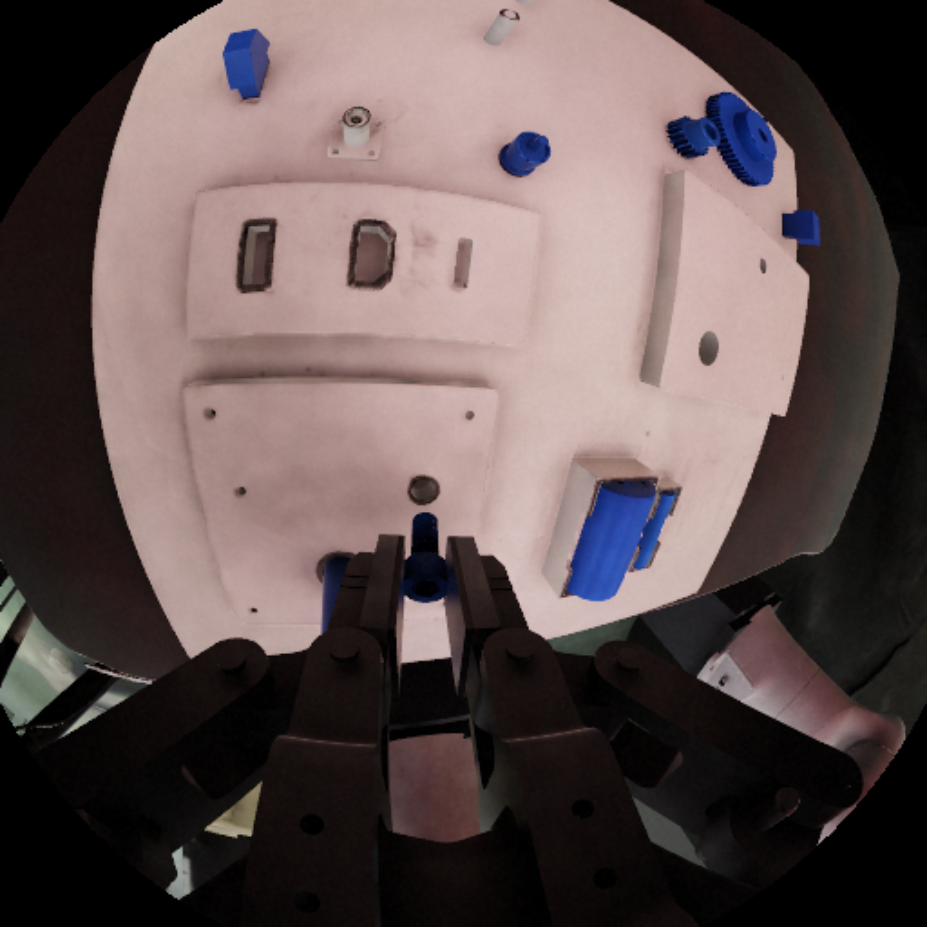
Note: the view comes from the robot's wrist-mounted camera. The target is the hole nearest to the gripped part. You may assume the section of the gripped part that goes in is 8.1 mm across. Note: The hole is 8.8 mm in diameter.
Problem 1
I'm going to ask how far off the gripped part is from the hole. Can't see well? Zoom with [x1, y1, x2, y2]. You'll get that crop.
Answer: [310, 440, 500, 630]
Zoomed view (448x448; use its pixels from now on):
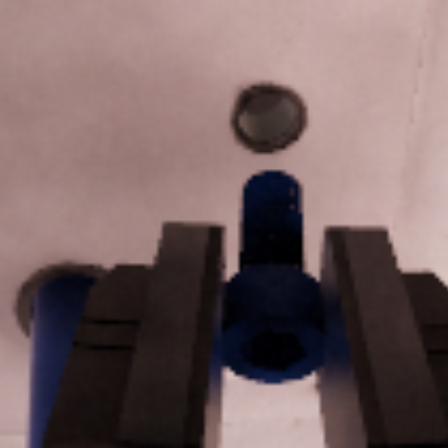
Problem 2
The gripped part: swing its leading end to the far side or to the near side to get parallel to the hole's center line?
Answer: far side
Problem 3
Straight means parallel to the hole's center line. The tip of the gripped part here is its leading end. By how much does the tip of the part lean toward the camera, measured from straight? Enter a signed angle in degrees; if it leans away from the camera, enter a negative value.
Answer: 4°
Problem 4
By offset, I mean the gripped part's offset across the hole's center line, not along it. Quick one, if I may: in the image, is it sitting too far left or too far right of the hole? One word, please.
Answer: left
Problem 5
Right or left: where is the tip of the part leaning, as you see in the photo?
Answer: right
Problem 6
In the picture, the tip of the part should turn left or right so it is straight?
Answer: left
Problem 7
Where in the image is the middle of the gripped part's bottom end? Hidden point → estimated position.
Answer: [271, 191]
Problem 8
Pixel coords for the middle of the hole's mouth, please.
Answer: [267, 118]
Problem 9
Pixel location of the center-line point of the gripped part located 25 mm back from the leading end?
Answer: [272, 331]
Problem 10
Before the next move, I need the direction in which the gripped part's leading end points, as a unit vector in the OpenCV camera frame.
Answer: [-0.09, -0.51, 0.85]
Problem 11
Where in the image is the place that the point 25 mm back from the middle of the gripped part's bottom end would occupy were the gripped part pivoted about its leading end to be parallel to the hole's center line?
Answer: [312, 310]
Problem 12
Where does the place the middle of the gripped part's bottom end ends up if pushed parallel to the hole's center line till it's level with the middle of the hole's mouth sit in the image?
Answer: [248, 120]
